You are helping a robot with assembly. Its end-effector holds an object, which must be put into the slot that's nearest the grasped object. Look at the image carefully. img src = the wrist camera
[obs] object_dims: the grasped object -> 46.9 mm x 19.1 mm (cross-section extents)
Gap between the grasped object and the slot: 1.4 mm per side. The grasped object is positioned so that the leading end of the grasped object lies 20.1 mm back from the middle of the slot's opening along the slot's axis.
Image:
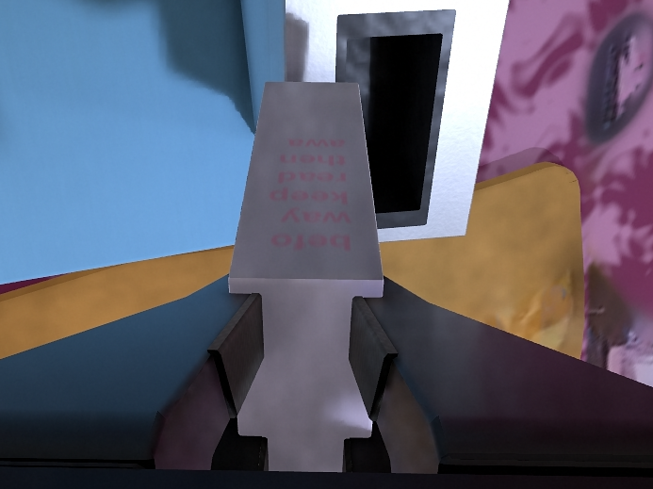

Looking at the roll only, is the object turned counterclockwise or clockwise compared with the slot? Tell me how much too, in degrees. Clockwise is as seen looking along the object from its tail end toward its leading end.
Clockwise, 1°
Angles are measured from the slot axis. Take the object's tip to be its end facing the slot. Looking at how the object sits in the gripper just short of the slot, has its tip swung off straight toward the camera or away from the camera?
Its tip has swung 10° away from the camera.
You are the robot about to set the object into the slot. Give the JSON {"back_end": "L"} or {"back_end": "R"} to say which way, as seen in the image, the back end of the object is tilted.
{"back_end": "L"}
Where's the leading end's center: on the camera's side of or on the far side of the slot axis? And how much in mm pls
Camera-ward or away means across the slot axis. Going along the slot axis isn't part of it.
Camera's side, 6.7 mm
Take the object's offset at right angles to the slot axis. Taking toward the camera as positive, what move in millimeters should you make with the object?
-6.7 mm
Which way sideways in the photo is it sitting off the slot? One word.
left
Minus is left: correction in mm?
20.5 mm
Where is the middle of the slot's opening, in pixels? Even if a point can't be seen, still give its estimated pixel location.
[387, 132]
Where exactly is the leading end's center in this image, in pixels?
[310, 184]
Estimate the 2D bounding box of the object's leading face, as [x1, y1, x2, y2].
[264, 80, 358, 272]
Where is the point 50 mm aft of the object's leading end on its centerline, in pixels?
[307, 325]
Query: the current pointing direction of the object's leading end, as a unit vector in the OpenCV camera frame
[0.01, -0.56, 0.83]
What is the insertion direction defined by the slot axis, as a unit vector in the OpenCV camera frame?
[-0.13, -0.66, 0.74]
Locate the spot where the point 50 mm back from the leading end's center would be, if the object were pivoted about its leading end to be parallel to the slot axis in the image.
[348, 354]
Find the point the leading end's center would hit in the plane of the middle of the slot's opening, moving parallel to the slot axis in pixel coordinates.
[299, 136]
